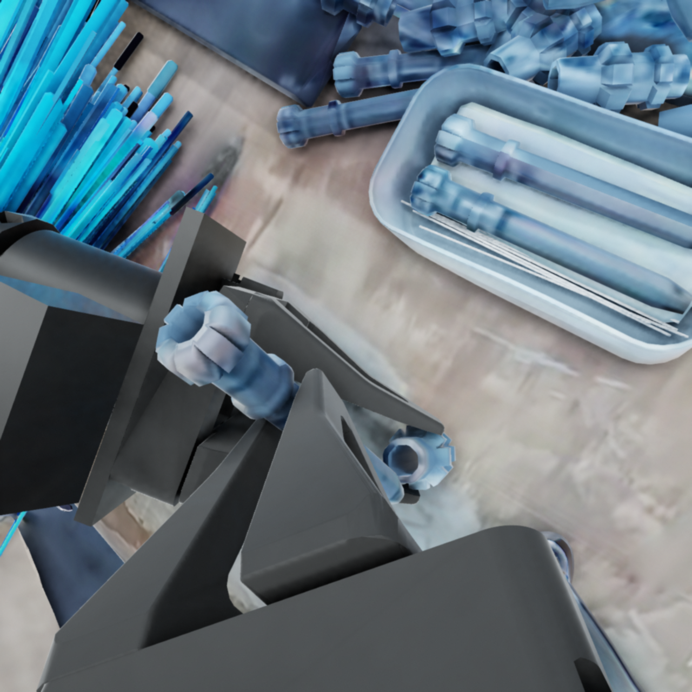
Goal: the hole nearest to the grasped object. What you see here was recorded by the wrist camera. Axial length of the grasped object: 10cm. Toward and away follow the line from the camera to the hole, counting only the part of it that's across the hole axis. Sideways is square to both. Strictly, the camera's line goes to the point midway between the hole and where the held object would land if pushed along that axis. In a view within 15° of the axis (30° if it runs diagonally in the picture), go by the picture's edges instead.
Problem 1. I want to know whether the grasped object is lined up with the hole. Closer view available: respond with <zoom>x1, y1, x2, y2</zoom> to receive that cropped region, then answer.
<zoom>300, 420, 460, 580</zoom>
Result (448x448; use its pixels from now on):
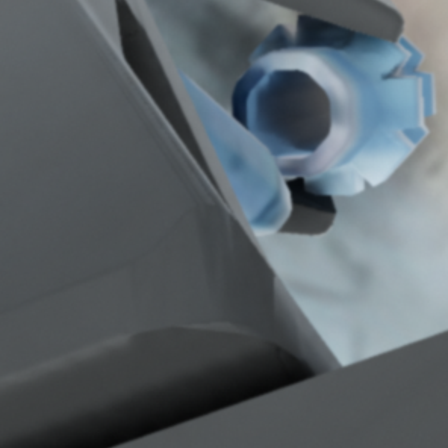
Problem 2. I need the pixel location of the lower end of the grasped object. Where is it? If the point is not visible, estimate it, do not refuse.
(263, 206)
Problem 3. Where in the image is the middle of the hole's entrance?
(288, 114)
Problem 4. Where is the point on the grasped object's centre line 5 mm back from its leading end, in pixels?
(246, 191)
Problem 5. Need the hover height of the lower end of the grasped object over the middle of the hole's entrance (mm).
8.7 mm
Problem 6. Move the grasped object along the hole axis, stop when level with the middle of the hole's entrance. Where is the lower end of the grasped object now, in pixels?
(287, 196)
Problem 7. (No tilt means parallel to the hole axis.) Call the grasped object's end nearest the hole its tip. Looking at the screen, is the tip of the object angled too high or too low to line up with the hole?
Too low
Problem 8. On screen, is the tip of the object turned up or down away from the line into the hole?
down
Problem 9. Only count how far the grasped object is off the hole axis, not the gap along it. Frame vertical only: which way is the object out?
Toward the bottom
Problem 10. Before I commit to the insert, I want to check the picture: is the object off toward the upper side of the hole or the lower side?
It's off toward the lower side in the picture.
